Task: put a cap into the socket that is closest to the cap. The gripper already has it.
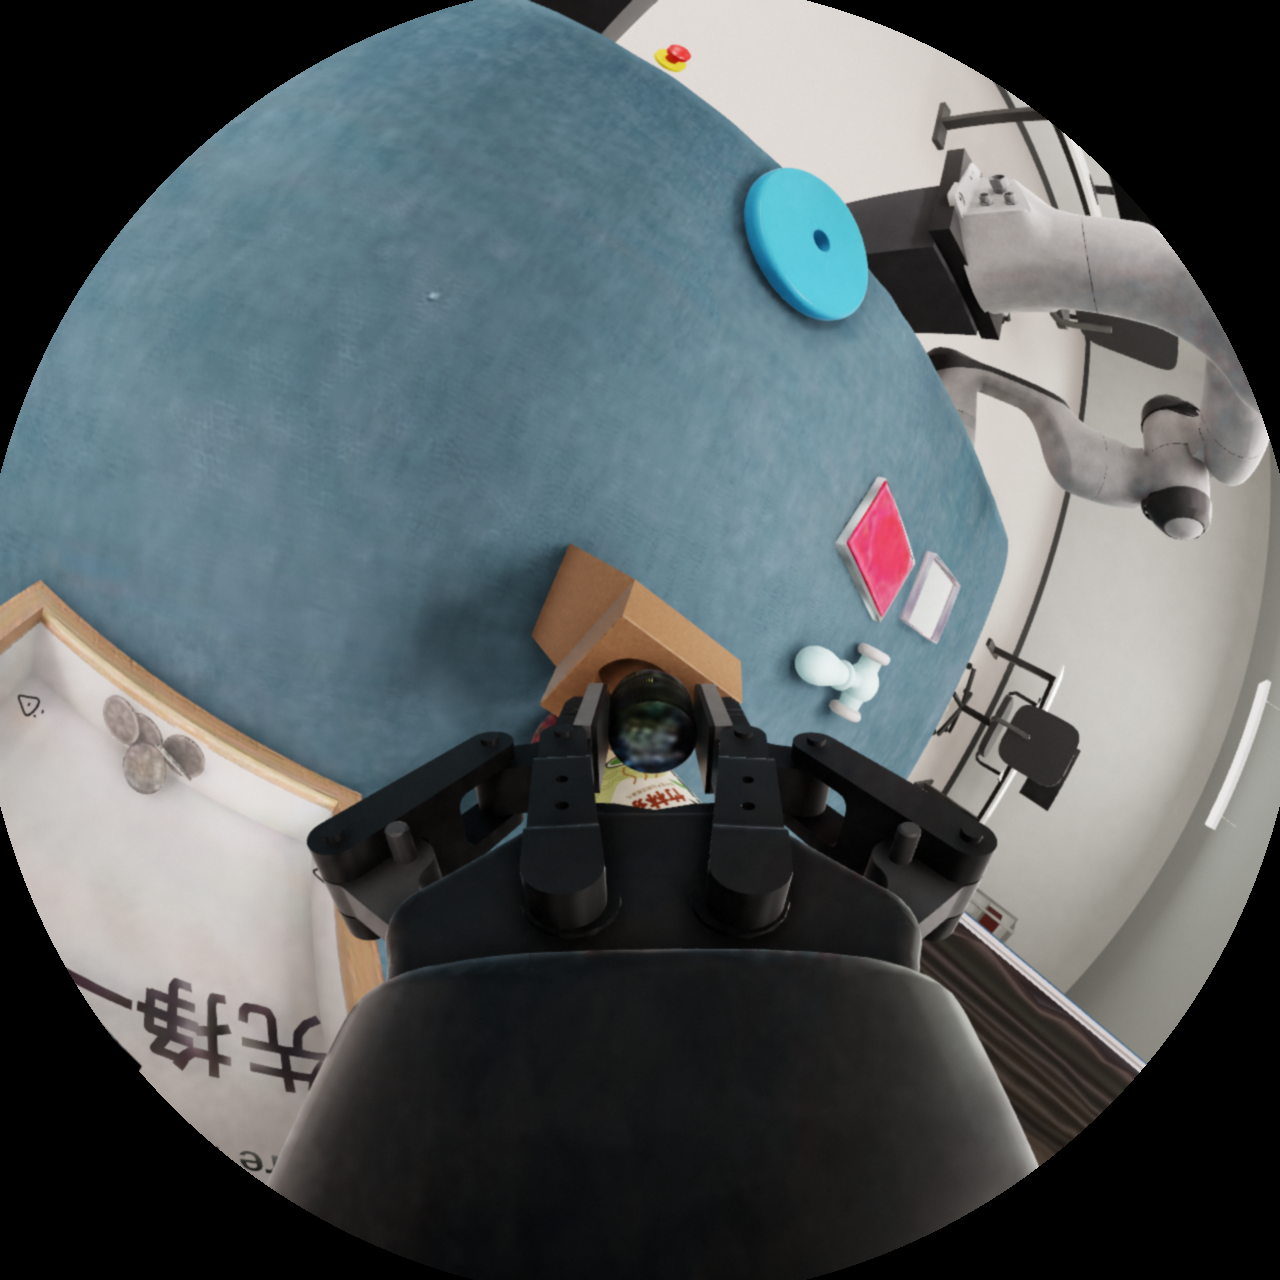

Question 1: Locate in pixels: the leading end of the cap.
(650, 705)
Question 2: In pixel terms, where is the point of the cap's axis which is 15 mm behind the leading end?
(652, 730)
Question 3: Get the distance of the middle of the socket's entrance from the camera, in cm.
17.1 cm
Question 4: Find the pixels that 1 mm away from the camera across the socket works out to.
2.0
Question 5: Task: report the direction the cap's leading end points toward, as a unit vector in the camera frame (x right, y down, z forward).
[-0.01, -0.42, 0.91]
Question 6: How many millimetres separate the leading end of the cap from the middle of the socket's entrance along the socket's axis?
6.9 mm
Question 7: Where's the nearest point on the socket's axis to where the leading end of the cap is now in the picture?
(632, 708)
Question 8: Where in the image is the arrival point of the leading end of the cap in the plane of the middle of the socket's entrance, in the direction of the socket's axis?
(653, 692)
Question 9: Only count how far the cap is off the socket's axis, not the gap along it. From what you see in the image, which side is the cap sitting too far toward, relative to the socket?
The right
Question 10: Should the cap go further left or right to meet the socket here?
left
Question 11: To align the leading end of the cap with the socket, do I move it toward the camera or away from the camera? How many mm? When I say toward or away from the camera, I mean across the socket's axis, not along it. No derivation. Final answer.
3.1 mm away
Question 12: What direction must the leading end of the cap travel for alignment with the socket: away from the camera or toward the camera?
Away
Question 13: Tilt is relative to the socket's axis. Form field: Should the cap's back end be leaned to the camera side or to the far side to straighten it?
The back end should be leaned 12° to the far side.
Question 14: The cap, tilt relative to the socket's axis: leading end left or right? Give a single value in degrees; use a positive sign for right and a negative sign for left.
-7
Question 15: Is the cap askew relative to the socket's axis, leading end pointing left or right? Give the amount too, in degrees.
7 degrees left
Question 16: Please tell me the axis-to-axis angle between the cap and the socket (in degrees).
14
